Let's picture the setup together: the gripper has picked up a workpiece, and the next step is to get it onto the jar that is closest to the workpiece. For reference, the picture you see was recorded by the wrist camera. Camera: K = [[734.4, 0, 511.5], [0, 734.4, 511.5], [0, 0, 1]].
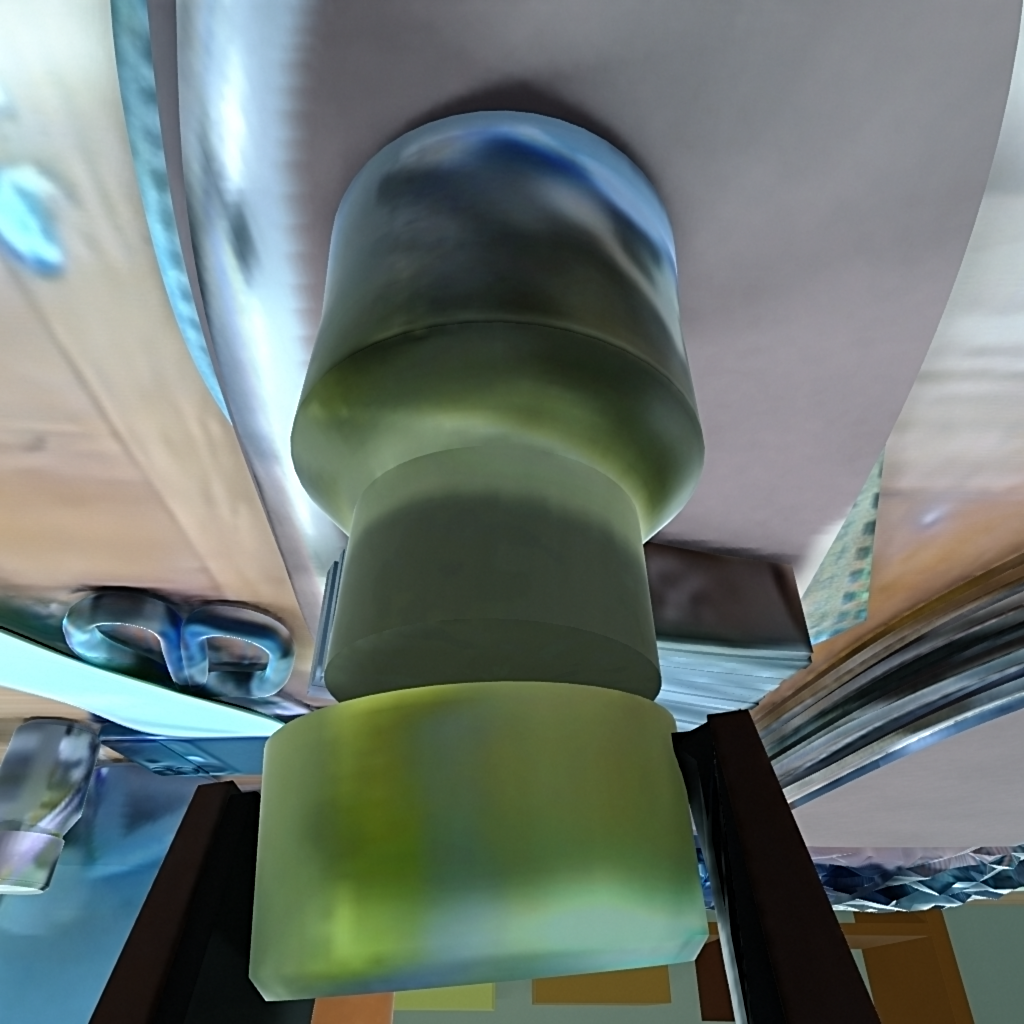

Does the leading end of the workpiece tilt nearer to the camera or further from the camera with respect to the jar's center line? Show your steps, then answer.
Leading end at [476, 749]
20 mm back along its center line: [486, 946]
If it were straight, that would be at [470, 946]
The difference has a component of 0.8 px further from the camera
At about 0.78 px/mm, that's 0.8 / 0.78 = 1.0 mm
Its back end leans asin(1.0 / 20) = 3° that way, so its leading end points nearer to the camera
Final answer: nearer
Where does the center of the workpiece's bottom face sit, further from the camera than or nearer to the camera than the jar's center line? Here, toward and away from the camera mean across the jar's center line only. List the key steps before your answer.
Leading end at [476, 749], jar at [493, 691]
Gap along the axis ≈ 5.2 mm
Pushed straight on, it lands at [477, 706]
Its miss has a component of 15.0 px further from the camera
Scale that way ≈ 3.0 px/mm
Offset = 15.0 / 3.0 = 5.0 mm
Final answer: further
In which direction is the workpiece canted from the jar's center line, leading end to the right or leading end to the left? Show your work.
Leading end at [476, 749]
20 mm back along its center line: [486, 946]
If it were straight, that would be at [470, 946]
The difference has a component of 16.5 px to the right
At about 9.73 px/mm, that's 16.5 / 9.73 = 1.7 mm
Its back end leans asin(1.7 / 20) = 5° that way, so its leading end points to the left
Final answer: left
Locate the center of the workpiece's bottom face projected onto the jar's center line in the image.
[492, 736]
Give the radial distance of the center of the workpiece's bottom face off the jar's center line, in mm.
5.3 mm
